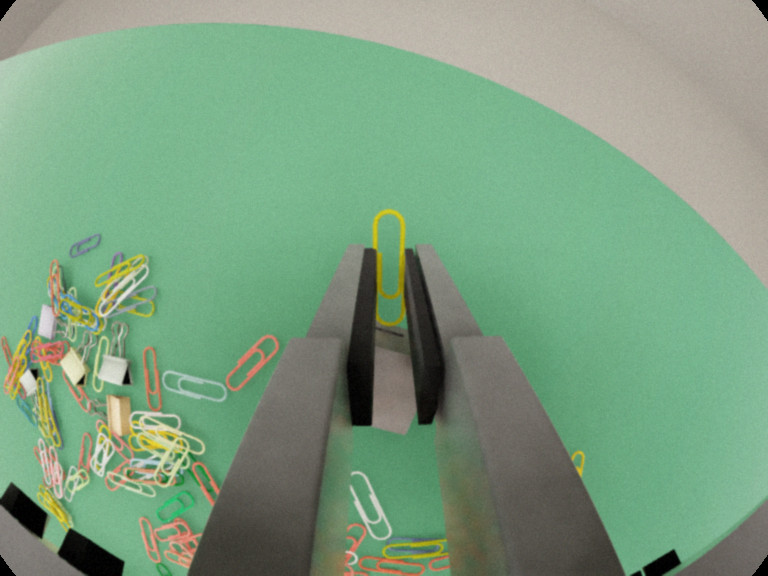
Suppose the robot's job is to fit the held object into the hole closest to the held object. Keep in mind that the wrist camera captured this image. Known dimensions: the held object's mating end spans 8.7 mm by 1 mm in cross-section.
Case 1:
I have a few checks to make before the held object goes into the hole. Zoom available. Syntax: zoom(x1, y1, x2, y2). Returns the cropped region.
zoom(310, 220, 460, 370)
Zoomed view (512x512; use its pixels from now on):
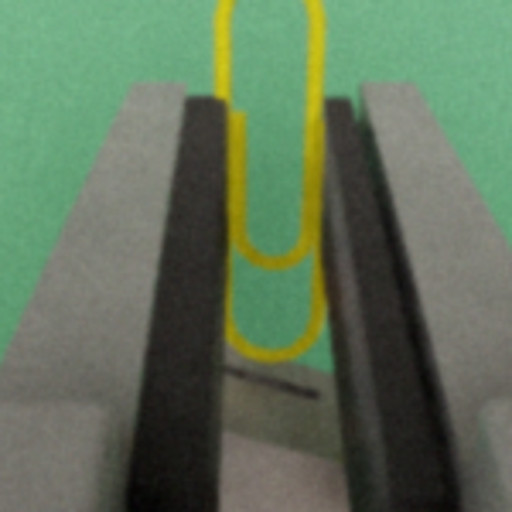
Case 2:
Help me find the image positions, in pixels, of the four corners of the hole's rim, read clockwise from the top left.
[215, 361], [324, 392], [323, 402], [212, 370]
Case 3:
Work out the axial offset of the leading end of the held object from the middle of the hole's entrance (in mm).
1.4
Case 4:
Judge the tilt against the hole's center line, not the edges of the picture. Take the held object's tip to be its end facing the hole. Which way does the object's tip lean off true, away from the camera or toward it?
Away
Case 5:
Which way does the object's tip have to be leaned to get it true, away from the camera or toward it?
Toward
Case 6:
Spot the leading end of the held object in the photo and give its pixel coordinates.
[270, 363]
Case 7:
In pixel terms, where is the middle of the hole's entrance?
[269, 382]
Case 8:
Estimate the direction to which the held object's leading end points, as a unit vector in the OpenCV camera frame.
[-0.01, 0.89, 0.46]
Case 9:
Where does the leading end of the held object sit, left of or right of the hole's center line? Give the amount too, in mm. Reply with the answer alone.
0.4 mm left
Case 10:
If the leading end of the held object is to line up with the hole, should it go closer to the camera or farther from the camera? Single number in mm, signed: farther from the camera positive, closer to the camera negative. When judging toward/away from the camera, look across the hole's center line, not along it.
-0.5
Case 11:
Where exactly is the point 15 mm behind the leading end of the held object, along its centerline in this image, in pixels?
[273, 195]
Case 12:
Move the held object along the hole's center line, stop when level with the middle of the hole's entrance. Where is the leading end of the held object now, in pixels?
[265, 377]
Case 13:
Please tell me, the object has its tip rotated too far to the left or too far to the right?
Too far to the right.
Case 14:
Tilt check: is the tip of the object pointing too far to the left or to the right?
right
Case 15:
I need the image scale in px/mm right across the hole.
12.3
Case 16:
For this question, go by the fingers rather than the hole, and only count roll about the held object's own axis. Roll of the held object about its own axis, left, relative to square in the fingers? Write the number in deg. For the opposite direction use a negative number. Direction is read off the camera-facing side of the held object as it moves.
3
